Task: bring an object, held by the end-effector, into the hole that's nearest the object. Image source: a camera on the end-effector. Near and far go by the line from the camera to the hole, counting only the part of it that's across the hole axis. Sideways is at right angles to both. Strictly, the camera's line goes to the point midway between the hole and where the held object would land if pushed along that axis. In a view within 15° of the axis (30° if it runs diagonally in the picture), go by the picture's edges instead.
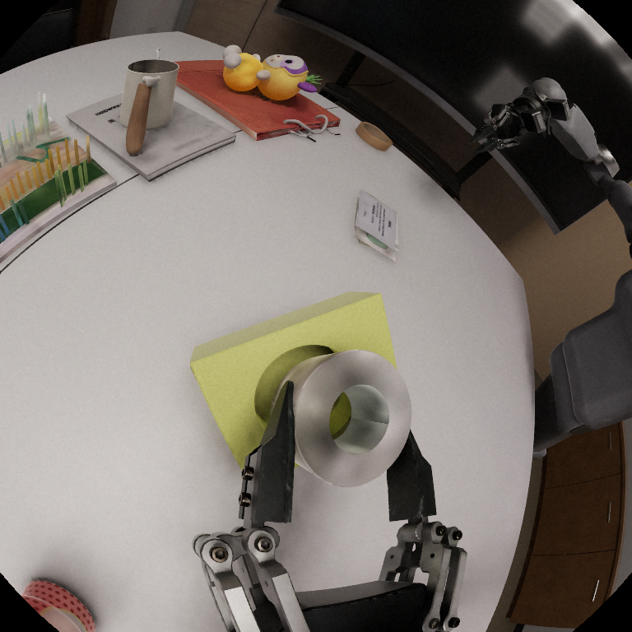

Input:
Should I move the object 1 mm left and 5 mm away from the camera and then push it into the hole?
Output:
No. That move goes the wrong way. Swing the object's rear end 16° left and 10° away from the camera, pivoting on its leading end. Shift the object 1 mm left and 5 mm toward the camera. Then guide it straight in.
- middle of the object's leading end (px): [326, 413]
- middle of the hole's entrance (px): [309, 398]
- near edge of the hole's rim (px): [273, 359]
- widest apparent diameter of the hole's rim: 109 px
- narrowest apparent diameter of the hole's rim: 95 px
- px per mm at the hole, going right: 1.7
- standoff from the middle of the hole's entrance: 15 mm
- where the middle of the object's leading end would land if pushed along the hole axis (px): [316, 402]
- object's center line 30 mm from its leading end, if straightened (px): [352, 439]
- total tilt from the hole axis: 19°
